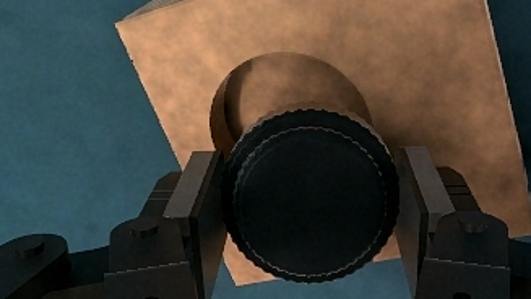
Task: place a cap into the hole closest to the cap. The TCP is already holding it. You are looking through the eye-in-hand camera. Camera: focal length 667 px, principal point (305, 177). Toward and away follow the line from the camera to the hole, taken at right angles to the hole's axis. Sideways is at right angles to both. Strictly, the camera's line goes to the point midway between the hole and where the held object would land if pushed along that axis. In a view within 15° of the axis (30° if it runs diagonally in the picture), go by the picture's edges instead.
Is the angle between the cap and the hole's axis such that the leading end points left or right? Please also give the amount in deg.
Left, 4 degrees
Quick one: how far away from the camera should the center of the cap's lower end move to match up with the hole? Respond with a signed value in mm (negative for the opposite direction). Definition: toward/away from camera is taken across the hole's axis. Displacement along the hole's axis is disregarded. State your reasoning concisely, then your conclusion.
Leading end at (310, 183), hole at (289, 133)
Gap along the axis ≈ 8.5 mm
Pushed straight in, it lands at (316, 167)
Its miss has a component of 20.7 px farther from the camera
Scale that way ≈ 3.42 px/mm
Offset = 20.7 / 3.42 = 6.1 mm
Answer: -6.1
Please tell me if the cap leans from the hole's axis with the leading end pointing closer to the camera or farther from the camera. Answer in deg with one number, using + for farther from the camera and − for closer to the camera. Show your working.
Leading end at (310, 183)
20 mm back along its center line: (310, 206)
If it were straight, that would be at (293, 226)
The difference has a component of 22.8 px closer to the camera
At about 3.77 px/mm, that's 22.8 / 3.77 = 6.0 mm
Its back end leans asin(6.0 / 20) = 17° that way, so its leading end points farther from the camera
Answer: 17
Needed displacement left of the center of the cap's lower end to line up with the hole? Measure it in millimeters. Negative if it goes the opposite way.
10.0
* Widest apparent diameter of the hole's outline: 168 px
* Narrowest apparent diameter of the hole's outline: 149 px
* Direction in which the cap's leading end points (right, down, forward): [0.01, -0.24, 0.97]
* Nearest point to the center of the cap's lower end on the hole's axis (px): (282, 147)
